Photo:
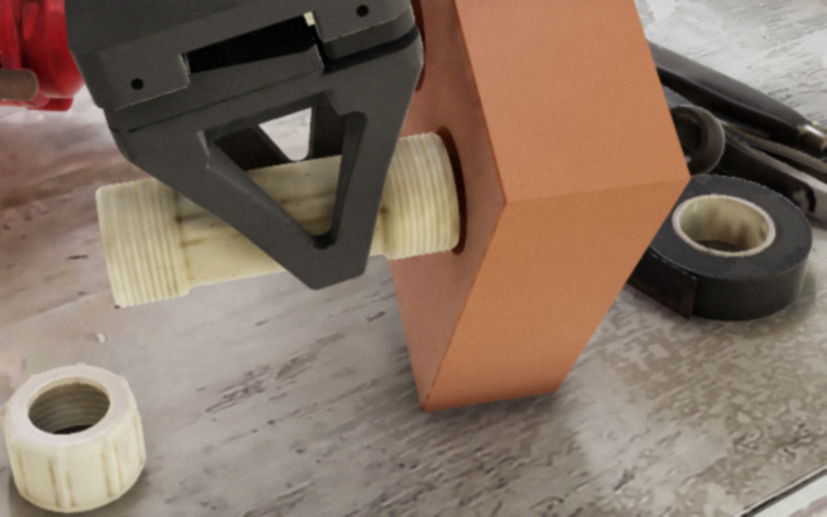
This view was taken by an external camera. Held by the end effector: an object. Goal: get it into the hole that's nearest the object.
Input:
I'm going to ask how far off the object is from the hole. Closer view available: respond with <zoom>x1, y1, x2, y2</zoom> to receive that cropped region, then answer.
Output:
<zoom>0, 0, 500, 500</zoom>
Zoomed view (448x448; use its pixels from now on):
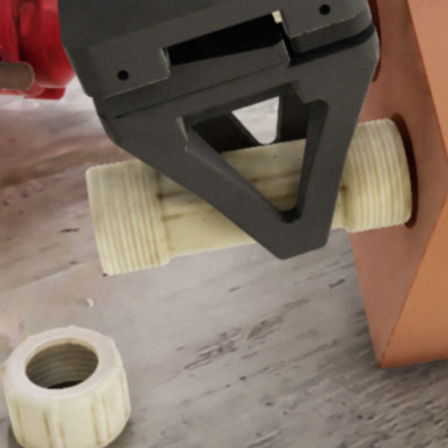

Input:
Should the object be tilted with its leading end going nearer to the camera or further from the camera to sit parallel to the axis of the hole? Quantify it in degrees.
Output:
3 degrees further

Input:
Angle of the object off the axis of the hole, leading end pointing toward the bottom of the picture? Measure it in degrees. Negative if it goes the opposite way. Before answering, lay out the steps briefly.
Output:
Leading end at (399, 170)
50 mm back along its center line: (227, 199)
If it were straight, that would be at (226, 192)
The difference has a component of 7.2 px toward the bottom of the picture
At about 3.56 px/mm, that's 7.2 / 3.56 = 2.0 mm
Its tail end leans asin(2.0 / 50) = 2° that way, so its leading end points toward the top of the picture
Answer: -2

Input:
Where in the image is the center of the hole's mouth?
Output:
(402, 170)

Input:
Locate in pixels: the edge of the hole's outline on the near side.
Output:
(416, 168)

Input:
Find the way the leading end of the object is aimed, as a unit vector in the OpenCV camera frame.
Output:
[0.97, -0.17, 0.15]

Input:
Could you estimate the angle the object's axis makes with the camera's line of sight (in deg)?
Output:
80

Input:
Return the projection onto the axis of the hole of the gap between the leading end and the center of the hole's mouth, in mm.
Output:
1.0

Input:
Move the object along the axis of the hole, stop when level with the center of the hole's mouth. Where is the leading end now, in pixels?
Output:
(402, 170)
